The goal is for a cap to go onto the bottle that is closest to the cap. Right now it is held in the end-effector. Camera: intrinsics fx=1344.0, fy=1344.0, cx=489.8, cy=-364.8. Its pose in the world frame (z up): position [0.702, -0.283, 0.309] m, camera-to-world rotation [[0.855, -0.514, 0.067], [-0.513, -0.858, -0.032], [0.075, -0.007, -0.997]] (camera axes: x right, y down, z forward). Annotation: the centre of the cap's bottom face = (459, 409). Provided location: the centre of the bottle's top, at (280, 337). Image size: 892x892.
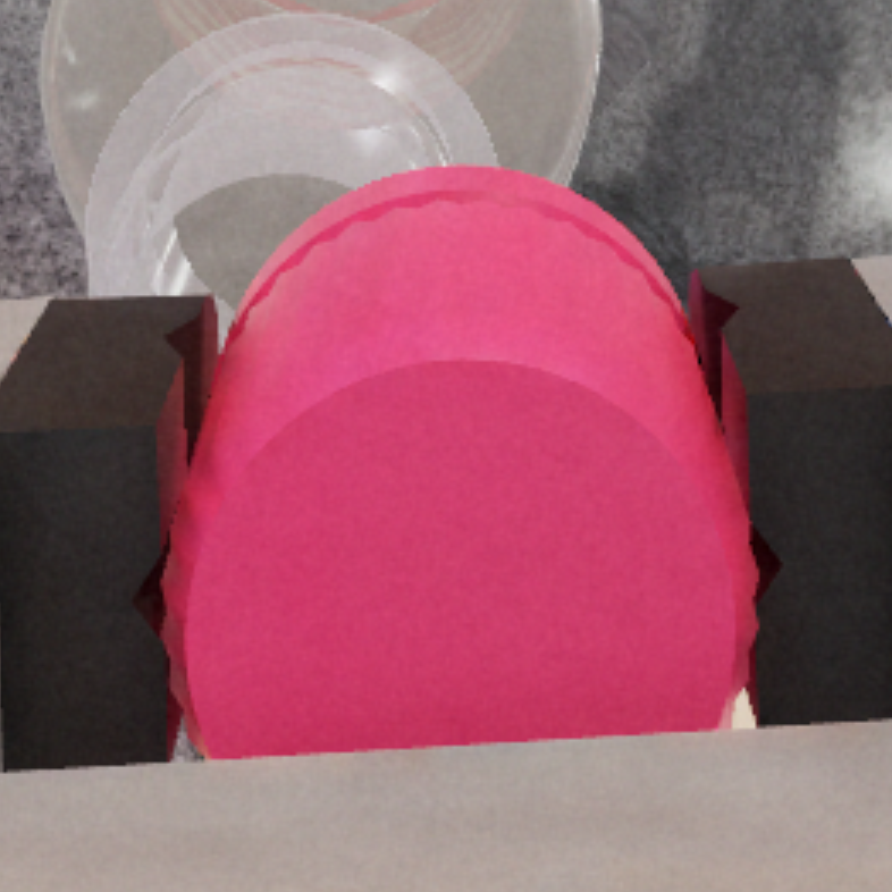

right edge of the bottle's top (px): (473, 335)
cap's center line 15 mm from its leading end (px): (461, 573)
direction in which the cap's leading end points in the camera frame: [-0.03, 0.00, 1.00]
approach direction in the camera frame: [-0.07, 0.01, 1.00]
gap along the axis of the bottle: 4.6 mm
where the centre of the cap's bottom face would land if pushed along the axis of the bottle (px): (456, 370)
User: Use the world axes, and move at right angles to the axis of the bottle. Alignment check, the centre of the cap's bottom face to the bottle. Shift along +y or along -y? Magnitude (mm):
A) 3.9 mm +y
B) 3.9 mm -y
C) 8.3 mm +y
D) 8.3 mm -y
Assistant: C
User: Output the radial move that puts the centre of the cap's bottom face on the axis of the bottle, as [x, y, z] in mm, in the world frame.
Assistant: [-8.6, 8.3, 0.0]
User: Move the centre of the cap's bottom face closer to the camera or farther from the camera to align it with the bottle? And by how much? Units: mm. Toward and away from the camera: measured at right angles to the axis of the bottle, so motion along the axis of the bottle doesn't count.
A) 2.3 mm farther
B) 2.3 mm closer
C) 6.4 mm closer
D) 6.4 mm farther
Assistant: B
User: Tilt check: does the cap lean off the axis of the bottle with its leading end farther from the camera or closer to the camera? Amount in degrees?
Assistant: 0°
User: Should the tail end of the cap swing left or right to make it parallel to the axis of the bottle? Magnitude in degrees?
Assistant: right, 3°
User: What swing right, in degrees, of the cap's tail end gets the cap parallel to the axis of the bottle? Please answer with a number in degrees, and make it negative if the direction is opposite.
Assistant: 3
